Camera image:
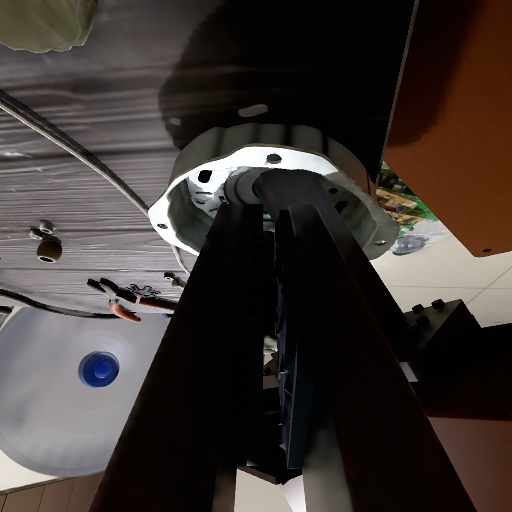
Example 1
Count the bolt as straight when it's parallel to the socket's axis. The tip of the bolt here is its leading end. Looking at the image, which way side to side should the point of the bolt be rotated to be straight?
Right

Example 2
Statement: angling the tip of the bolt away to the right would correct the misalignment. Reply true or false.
true

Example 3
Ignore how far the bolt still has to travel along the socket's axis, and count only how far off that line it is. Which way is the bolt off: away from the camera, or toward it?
toward

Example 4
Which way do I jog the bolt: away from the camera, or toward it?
away

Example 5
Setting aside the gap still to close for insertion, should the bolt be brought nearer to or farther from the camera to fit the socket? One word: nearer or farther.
farther

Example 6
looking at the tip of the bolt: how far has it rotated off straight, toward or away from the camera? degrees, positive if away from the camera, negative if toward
+4°

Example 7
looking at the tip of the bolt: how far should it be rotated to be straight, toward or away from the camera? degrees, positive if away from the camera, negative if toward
-4°

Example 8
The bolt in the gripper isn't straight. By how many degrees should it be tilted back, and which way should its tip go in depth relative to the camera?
4°, tip toward the camera
